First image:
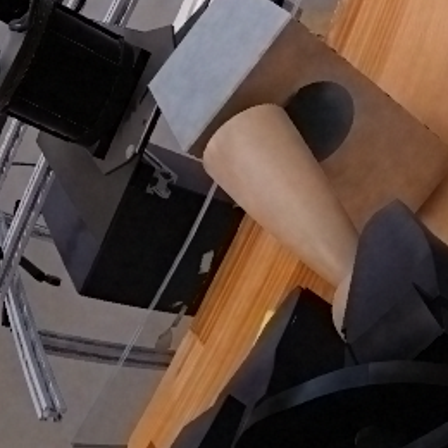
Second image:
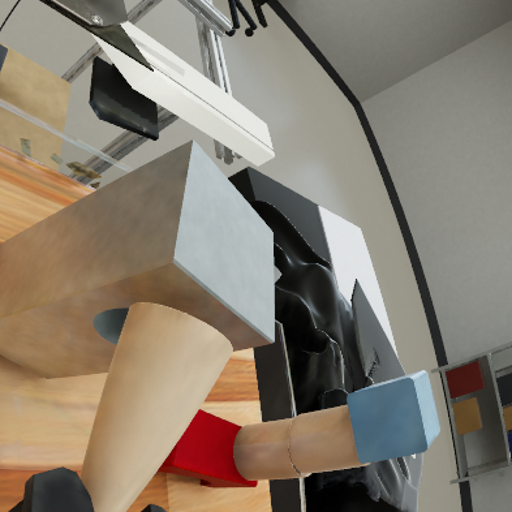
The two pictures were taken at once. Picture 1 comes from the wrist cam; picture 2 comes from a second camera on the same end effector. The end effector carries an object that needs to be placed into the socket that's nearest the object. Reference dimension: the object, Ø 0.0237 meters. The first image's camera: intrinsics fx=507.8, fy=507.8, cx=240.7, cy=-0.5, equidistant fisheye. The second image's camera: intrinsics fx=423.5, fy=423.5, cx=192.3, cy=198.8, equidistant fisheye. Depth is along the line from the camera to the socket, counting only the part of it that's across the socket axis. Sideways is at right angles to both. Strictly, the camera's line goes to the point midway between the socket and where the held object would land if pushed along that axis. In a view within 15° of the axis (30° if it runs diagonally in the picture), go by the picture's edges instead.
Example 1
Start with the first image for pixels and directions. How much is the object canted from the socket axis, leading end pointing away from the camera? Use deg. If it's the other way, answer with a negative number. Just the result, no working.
-17

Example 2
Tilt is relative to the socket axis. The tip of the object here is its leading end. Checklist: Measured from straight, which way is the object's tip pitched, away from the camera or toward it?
The tip is pitched 17° toward the camera.

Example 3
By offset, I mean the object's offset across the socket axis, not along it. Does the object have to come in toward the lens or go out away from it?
out

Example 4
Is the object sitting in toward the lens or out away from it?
in
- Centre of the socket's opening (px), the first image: [312, 126]
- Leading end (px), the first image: [246, 142]
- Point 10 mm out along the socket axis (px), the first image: [331, 144]
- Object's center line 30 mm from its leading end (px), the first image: [321, 235]
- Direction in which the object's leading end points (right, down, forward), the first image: [-0.51, -0.49, 0.70]
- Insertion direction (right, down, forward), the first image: [-0.39, -0.29, 0.88]
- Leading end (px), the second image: [180, 331]
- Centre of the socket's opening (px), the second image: [143, 333]
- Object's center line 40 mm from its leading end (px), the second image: [99, 504]
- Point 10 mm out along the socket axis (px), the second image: [137, 367]
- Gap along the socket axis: 8.6 mm
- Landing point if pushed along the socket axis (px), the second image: [184, 297]
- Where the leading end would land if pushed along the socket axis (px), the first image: [232, 125]
